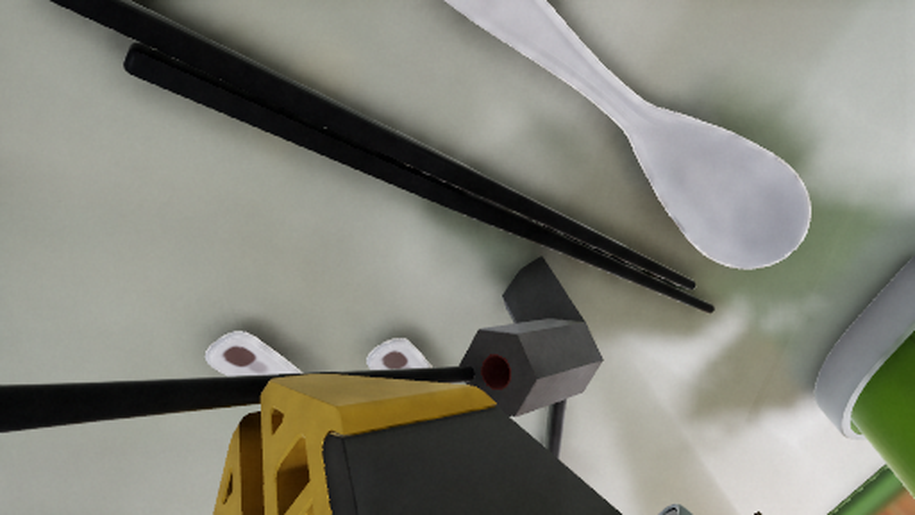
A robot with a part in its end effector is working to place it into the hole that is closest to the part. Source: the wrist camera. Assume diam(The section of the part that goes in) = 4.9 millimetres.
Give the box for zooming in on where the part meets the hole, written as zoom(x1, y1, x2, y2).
zoom(380, 280, 560, 460)
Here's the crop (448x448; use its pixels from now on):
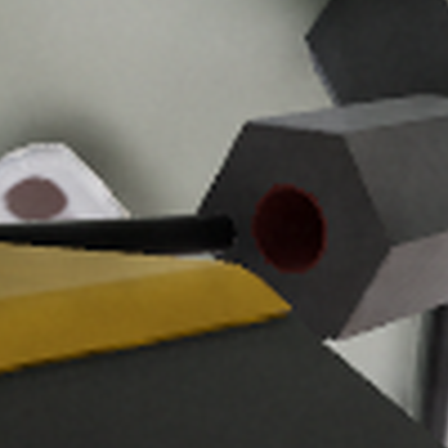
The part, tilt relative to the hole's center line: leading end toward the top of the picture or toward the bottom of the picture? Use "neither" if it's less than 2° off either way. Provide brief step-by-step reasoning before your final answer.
Leading end at [226, 232]
30 mm back along its center line: [42, 246]
If it were straight, that would be at [48, 274]
The difference has a component of 29.0 px toward the top of the picture
At about 10.35 px/mm, that's 29.0 / 10.35 = 2.8 mm
Its tail end leans asin(2.8 / 30) = 5° that way, so its leading end points toward the bottom of the picture
Final answer: down
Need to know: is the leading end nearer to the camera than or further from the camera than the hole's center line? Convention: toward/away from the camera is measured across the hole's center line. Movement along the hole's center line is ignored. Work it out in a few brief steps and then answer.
Leading end at [226, 232], hole at [289, 229]
Gap along the axis ≈ 0.5 mm
Pushed straight in, it lands at [228, 231]
Its miss has a component of 59.3 px further from the camera
Scale that way ≈ 7.31 px/mm
Offset = 59.3 / 7.31 = 8.1 mm
Final answer: further
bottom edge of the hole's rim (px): [299, 269]
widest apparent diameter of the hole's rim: 83 px
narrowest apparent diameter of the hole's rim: 67 px
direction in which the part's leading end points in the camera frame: [0.62, 0.10, 0.78]
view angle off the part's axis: 37°
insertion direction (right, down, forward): [0.59, 0.01, 0.80]
